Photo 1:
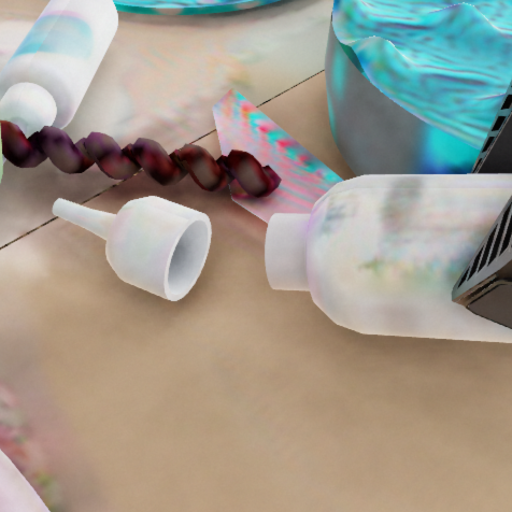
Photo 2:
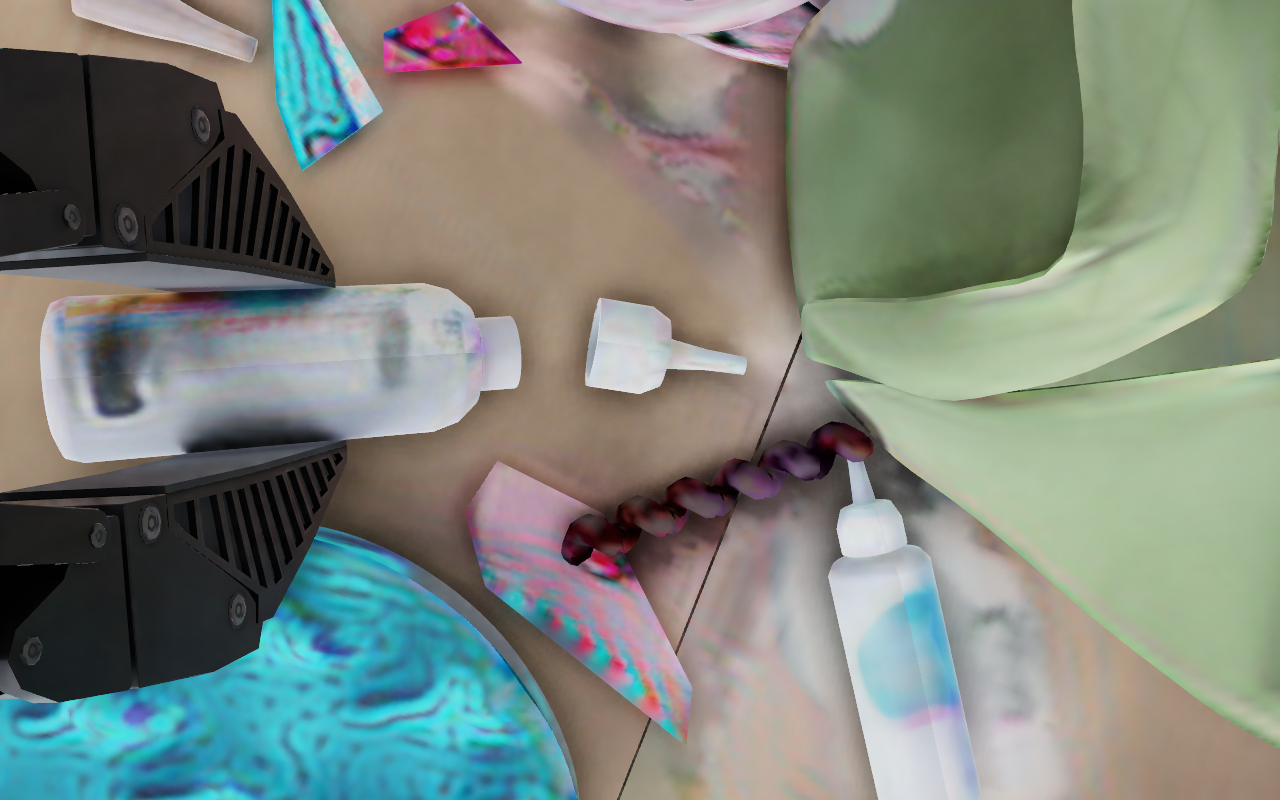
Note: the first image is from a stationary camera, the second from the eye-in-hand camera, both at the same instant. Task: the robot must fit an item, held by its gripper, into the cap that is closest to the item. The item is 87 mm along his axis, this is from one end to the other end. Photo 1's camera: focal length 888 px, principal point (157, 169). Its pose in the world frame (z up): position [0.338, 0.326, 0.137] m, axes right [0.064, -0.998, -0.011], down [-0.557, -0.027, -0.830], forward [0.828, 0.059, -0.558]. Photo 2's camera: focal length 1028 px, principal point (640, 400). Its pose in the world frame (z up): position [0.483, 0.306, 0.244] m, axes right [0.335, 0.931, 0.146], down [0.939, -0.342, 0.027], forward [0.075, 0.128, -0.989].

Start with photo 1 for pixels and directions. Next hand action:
Tilt the item's tail end 18° down in the image, pivoting on its leading end. Shift the item 8 mm down in the image. Then guide it straight in.
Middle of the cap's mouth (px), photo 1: (188, 257)
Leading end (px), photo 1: (275, 251)
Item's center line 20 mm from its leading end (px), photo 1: (375, 253)
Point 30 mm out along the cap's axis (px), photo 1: (319, 308)
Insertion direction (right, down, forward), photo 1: [-0.85, -0.29, 0.45]
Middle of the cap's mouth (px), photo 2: (593, 341)
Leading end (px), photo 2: (511, 352)
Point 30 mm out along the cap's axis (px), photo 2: (457, 320)
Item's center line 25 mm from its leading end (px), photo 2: (393, 359)
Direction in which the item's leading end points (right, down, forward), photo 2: [0.93, -0.08, 0.36]
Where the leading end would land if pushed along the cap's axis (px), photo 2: (592, 364)
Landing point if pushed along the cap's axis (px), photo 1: (201, 224)
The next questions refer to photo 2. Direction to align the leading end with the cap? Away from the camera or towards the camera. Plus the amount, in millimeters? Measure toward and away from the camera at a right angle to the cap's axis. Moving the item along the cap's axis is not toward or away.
6 mm away
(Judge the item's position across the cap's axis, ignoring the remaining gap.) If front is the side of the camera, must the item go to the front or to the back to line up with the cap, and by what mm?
To the back, 6 mm.
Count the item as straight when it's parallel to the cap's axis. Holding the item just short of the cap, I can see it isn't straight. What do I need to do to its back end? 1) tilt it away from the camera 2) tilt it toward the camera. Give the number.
1
